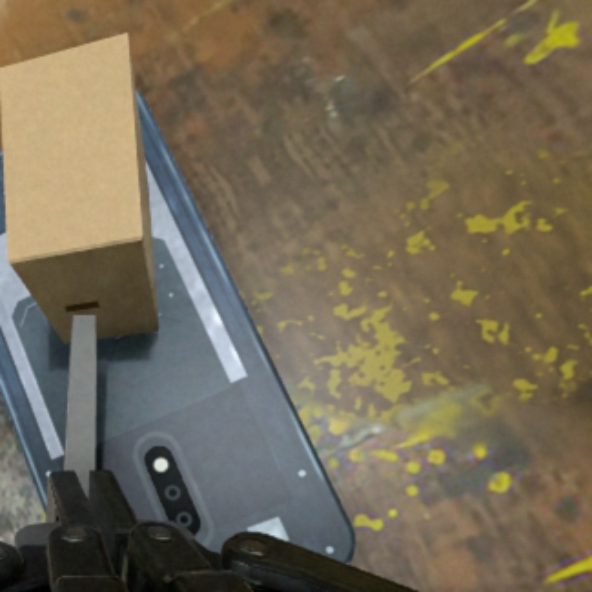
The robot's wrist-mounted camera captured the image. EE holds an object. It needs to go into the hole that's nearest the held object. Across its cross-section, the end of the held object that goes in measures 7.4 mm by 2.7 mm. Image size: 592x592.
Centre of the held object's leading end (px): [84, 315]
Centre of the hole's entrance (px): [81, 306]
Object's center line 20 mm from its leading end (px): [82, 391]
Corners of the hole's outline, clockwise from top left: [62, 306], [97, 300], [100, 307], [66, 312]
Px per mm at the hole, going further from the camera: 1.4
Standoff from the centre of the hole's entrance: 4.9 mm
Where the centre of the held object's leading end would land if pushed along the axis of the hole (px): [83, 297]

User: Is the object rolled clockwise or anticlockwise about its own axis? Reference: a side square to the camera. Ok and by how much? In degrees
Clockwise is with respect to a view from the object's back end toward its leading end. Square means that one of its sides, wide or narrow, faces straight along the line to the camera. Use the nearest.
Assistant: Unclear from this view: probably between 26° clockwise and 4° anticlockwise. A closer look or another angle would help.

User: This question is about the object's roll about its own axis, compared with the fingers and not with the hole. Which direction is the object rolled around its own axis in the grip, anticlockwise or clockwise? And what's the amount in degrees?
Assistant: Hard to tell from this view: probably between 26° clockwise and 4° anticlockwise. A closer look or another angle would help.

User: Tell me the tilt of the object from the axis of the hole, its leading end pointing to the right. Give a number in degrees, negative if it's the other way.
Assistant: 5

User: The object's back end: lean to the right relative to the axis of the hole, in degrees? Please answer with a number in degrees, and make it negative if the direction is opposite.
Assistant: -5

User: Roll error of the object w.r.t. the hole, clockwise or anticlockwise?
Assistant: Clockwise

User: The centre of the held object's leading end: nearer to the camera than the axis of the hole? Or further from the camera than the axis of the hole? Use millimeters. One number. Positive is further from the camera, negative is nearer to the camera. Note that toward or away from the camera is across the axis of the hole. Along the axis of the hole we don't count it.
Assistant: -6.3

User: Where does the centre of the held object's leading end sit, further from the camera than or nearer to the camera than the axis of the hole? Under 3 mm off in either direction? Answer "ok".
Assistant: Nearer

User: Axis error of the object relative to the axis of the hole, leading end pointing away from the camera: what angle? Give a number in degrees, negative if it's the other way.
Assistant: -20
